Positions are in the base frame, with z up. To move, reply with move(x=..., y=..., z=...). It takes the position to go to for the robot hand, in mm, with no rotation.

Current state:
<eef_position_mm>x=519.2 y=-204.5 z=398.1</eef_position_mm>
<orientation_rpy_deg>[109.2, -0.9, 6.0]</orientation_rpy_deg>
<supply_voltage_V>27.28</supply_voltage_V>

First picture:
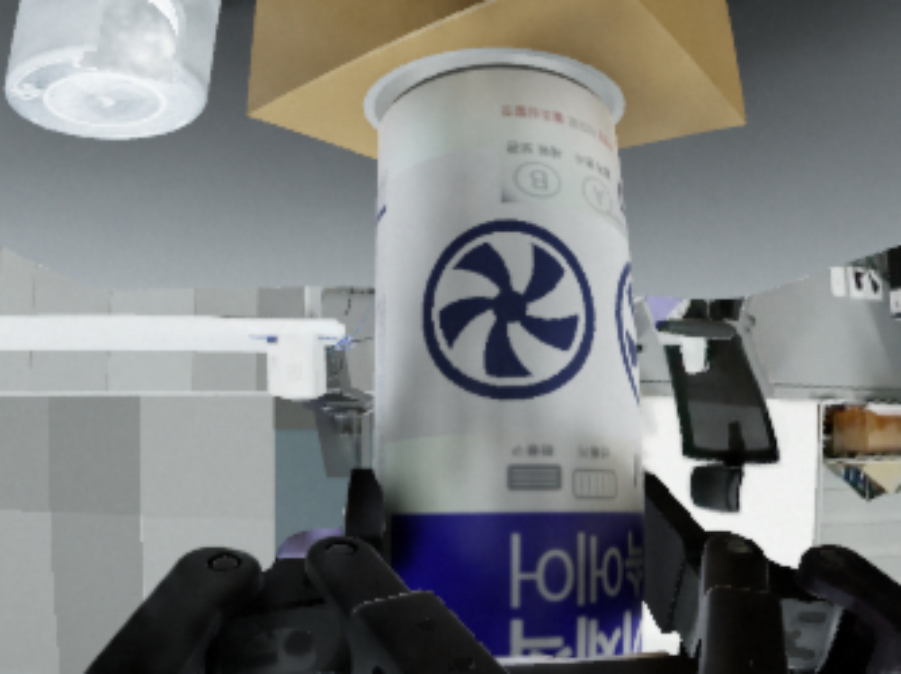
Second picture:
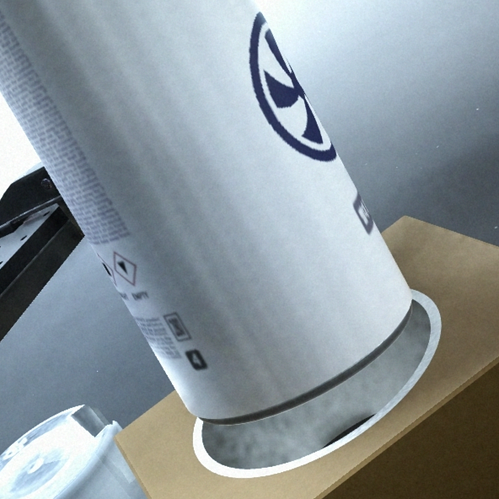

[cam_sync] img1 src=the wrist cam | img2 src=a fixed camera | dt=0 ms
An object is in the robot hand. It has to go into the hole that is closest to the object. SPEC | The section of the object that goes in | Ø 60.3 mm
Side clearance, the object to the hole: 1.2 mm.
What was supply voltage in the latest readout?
27.28 V
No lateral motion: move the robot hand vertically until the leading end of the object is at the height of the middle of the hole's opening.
move(x=519.2, y=-204.5, z=392.5)
